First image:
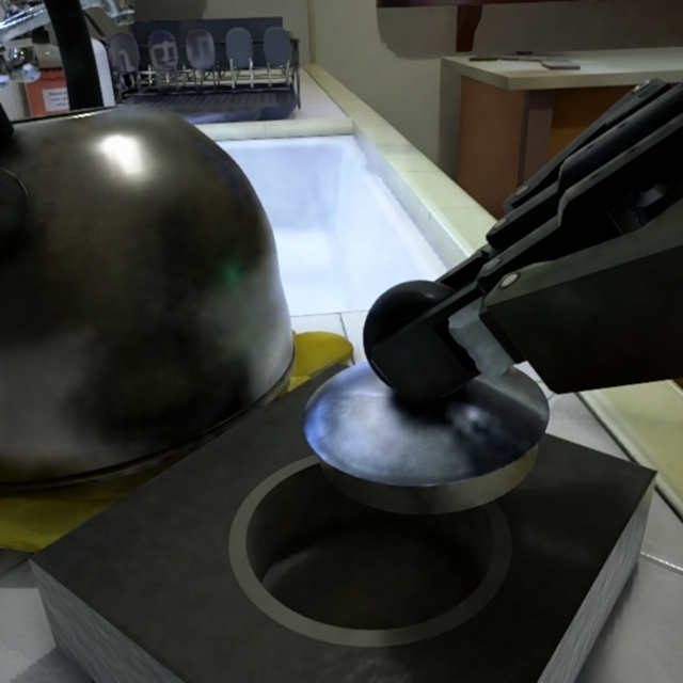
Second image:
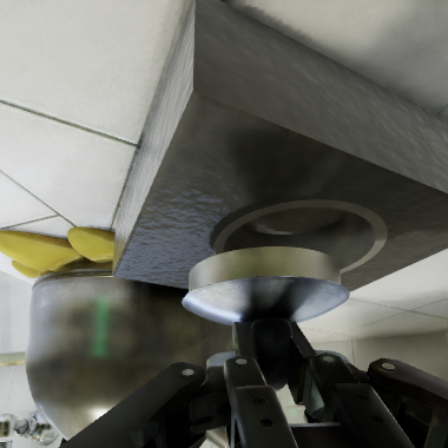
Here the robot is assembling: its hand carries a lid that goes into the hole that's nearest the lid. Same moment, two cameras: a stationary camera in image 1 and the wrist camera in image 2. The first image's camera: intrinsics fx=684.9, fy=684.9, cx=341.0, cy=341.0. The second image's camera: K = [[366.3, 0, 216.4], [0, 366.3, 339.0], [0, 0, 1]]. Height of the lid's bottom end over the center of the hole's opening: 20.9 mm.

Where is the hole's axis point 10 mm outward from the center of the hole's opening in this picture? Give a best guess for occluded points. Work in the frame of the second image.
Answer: x=297, y=268
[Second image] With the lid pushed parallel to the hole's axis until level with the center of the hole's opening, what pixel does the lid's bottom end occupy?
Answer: x=261, y=235
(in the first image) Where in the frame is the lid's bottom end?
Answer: x=425, y=441
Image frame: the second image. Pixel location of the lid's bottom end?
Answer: x=262, y=276
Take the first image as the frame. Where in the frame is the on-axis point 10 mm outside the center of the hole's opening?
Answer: x=368, y=503
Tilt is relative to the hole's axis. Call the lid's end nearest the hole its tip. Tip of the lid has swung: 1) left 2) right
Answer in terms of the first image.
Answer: 2
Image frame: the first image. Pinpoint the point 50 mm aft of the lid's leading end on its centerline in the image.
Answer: x=414, y=296
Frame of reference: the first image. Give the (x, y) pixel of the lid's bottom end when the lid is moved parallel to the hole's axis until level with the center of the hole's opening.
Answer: x=423, y=493
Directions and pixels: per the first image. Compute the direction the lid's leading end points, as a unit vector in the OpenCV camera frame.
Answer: [0.12, 0.89, 0.44]
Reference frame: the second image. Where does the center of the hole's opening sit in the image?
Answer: x=296, y=250
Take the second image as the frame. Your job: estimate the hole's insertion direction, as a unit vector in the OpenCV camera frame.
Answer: [0.01, -0.97, 0.24]
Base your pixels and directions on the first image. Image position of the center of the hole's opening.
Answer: x=368, y=528
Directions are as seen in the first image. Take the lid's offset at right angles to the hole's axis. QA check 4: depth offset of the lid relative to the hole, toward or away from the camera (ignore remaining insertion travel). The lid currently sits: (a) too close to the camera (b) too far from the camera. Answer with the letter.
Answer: b
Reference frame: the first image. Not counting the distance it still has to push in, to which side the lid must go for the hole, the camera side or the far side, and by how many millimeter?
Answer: To the camera side, 17.3 mm.
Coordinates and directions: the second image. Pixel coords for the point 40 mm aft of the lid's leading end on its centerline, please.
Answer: x=265, y=362
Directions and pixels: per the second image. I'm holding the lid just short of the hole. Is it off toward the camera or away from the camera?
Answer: It's off toward the camera.
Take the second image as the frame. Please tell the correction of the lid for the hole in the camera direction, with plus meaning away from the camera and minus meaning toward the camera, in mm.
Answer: +17.9 mm
